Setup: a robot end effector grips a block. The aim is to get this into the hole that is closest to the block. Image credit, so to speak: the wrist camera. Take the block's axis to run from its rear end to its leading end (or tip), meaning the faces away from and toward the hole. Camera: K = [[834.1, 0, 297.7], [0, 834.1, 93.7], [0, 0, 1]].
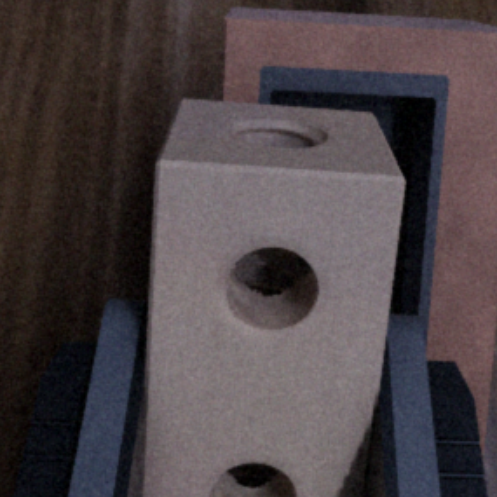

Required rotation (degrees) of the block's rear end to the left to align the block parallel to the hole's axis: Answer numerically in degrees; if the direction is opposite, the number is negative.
-1

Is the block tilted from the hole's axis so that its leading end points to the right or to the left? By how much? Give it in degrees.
1° right

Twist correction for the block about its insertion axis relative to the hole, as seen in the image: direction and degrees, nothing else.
counterclockwise 2°

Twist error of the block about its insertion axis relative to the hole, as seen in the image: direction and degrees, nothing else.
clockwise 2°
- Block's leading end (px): [262, 288]

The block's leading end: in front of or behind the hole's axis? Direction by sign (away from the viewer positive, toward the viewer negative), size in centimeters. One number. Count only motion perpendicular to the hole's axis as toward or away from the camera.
-0.53

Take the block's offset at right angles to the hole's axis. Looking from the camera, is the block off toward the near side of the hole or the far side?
Near side
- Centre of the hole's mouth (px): [343, 256]
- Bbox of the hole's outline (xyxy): [253, 89, 436, 411]
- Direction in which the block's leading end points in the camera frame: [-0.04, -0.25, 0.97]
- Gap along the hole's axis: 2.36 cm
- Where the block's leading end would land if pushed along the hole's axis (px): [262, 240]

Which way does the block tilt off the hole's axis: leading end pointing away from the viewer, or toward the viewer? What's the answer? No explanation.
Toward
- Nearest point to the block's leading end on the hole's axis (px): [356, 306]
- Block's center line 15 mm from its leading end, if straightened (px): [262, 328]
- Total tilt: 5°
